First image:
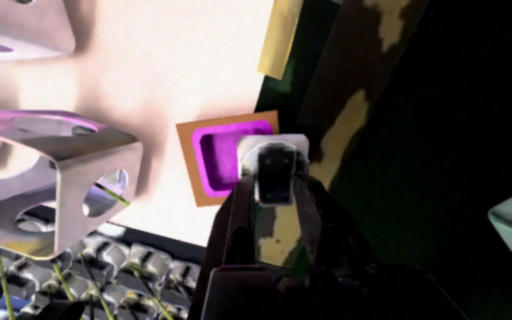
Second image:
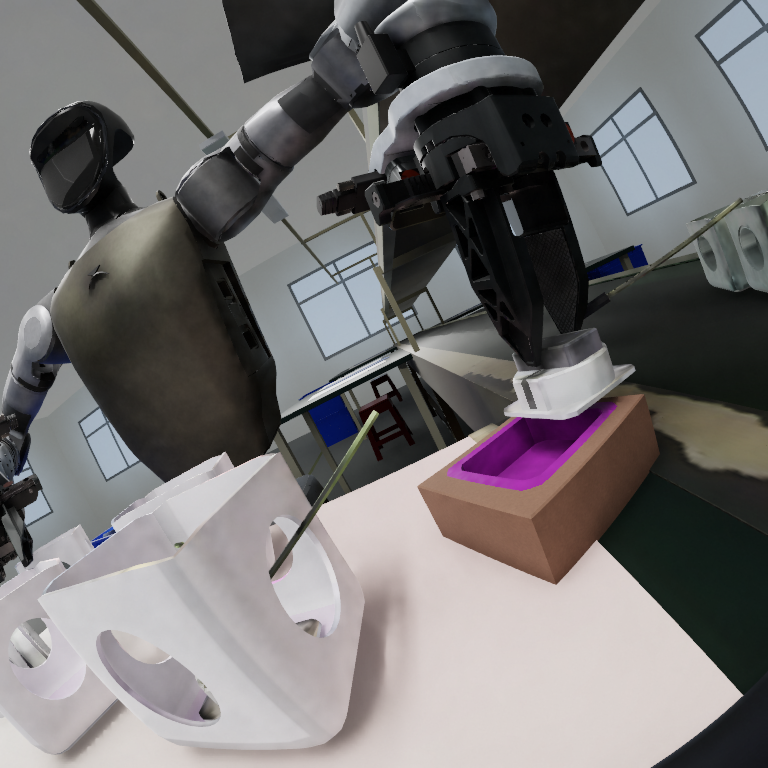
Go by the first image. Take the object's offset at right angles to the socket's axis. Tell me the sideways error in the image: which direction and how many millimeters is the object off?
Right, 28 mm
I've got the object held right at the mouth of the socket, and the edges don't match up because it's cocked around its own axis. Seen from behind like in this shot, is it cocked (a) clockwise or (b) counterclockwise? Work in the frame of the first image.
a
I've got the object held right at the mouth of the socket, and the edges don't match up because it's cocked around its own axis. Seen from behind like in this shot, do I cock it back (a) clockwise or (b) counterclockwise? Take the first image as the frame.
b
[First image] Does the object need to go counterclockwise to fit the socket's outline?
Yes
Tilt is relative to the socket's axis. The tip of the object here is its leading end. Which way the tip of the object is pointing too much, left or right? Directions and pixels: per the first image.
It points too much to the left.
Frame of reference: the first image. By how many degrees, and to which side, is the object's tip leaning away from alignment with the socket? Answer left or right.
3 degrees, left
